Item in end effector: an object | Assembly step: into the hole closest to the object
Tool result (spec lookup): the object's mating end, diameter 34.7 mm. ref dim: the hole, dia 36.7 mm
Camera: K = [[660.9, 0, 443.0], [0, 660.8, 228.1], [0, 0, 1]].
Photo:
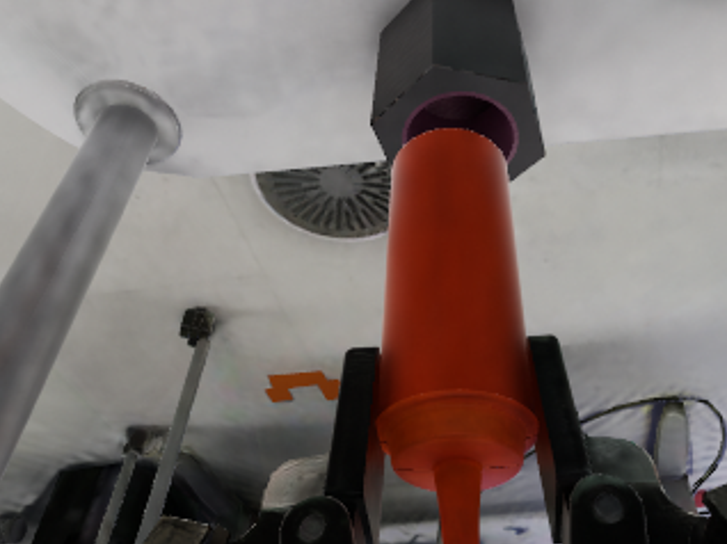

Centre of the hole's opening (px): [460, 141]
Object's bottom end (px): [449, 173]
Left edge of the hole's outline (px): [406, 143]
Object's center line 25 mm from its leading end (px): [451, 232]
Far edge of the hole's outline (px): [461, 181]
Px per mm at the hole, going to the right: 2.9
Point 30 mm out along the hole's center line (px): [462, 200]
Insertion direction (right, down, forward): [-0.01, -0.71, 0.71]
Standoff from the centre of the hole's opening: 0.028 m
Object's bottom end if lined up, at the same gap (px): [462, 196]
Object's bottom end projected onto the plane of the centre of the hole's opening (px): [448, 117]

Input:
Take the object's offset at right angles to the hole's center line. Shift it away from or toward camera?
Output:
Away

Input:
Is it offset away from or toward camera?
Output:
Toward

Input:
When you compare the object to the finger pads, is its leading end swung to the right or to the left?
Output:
Right
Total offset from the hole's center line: 0.011 m
